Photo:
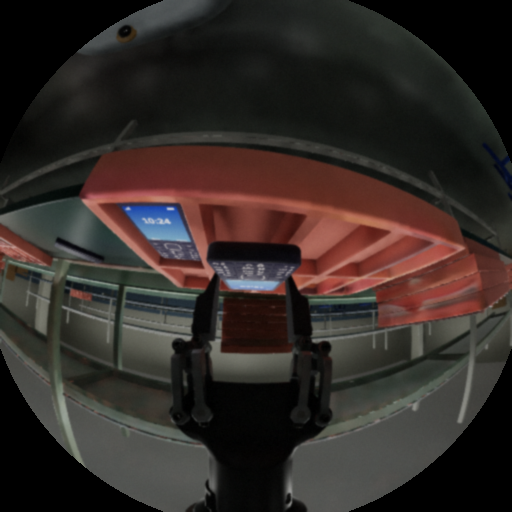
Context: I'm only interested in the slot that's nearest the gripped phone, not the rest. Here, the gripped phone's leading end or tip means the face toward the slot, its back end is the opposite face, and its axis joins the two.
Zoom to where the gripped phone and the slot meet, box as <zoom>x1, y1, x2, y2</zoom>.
<zoom>140, 70, 400, 330</zoom>
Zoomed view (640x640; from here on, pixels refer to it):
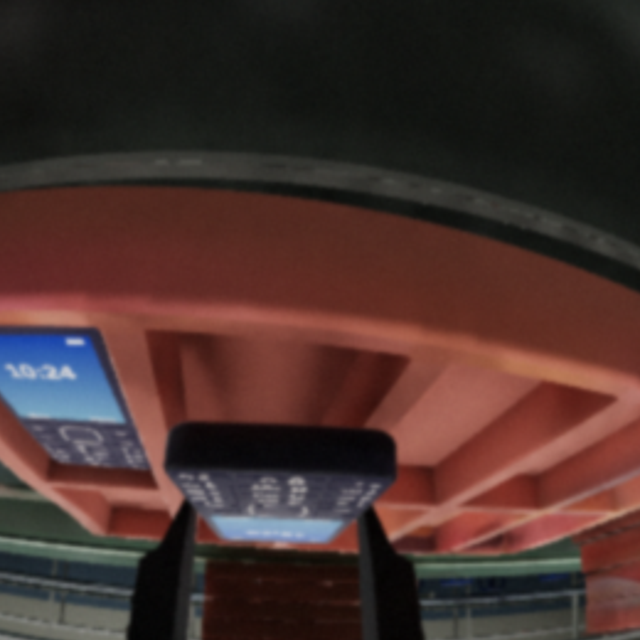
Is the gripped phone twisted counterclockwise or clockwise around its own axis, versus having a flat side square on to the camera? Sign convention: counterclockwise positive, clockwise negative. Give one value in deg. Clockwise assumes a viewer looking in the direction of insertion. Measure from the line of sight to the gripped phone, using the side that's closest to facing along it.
0
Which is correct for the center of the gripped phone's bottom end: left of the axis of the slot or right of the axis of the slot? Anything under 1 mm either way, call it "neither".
right
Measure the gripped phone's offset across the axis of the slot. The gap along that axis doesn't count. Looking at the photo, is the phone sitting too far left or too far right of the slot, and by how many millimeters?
Too far right, 8.4 mm
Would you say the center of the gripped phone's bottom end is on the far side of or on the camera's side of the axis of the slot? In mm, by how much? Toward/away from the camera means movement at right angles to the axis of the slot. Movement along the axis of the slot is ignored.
Unclear from this view: somewhere between 6.0 mm to the camera's side and 5.0 mm to the far side. A closer look or another angle would help.
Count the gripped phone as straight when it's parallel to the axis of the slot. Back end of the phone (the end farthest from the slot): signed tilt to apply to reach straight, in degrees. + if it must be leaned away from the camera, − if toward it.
-3°
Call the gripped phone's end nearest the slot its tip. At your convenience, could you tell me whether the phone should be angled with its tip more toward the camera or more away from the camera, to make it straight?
Away
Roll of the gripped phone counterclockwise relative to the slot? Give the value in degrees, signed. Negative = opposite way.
+6
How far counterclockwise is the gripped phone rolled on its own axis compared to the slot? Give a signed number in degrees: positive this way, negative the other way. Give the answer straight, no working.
+6
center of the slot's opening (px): (256, 446)
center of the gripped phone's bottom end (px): (278, 485)
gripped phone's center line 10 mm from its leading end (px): (277, 512)
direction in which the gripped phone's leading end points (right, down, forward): [0.03, -0.95, 0.30]
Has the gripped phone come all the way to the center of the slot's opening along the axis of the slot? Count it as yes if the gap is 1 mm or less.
no
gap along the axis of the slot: 13.7 mm
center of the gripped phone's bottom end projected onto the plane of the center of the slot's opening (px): (279, 450)
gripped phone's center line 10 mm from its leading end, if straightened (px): (277, 512)
